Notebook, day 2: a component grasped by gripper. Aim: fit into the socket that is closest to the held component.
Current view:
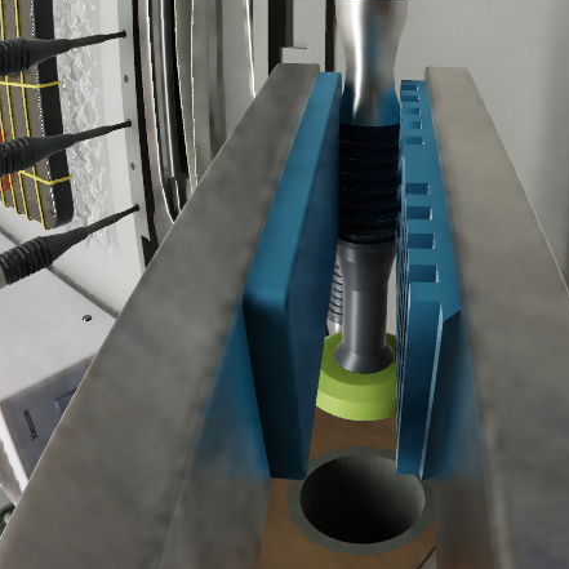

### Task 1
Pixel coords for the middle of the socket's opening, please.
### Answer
(362,496)

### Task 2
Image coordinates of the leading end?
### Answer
(363,383)

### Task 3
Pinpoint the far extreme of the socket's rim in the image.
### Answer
(362,454)

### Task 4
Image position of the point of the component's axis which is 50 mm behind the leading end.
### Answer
(370,66)

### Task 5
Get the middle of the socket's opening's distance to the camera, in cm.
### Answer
10.4 cm

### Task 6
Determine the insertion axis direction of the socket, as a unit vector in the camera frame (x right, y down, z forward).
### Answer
[-0.01, 0.95, 0.30]

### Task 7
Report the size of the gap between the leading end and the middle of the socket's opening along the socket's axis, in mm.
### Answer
17.8 mm

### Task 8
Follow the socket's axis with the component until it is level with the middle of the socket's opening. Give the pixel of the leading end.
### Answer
(362,460)

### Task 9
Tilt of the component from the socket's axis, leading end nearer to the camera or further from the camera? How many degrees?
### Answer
Further, 1°

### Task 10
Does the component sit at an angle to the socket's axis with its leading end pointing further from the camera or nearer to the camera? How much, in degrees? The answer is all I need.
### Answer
Further, 1°

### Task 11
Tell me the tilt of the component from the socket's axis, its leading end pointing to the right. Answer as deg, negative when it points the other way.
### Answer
-1

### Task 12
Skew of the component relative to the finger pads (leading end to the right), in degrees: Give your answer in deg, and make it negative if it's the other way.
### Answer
0

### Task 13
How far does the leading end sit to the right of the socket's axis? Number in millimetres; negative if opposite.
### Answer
0.0

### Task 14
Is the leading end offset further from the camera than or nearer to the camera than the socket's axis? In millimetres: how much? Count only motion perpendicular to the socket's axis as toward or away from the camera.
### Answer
Further, 8.7 mm
